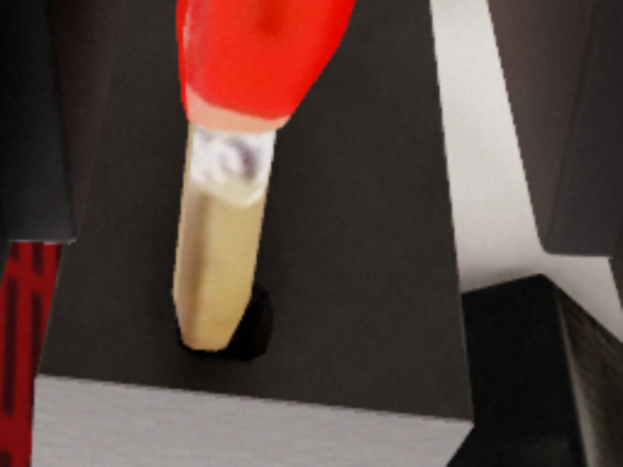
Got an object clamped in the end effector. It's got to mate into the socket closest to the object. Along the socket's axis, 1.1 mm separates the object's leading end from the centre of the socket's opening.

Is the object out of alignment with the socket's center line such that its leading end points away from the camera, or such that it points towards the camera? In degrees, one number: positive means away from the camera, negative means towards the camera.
-6
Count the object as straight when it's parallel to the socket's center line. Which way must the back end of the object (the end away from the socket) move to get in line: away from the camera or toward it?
Toward it
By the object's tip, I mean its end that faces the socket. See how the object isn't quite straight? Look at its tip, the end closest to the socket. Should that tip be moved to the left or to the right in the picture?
Left
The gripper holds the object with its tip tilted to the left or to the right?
The tip is tilted to the right.
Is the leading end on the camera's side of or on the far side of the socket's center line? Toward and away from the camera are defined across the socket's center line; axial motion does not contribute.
Camera's side
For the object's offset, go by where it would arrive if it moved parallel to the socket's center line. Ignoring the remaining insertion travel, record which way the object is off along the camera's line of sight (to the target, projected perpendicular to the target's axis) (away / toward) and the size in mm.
Toward, 2.4 mm
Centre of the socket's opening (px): (224, 317)
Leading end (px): (206, 331)
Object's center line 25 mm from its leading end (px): (219, 200)
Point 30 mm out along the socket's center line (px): (258, 197)
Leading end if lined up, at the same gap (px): (225, 313)
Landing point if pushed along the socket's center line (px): (205, 334)
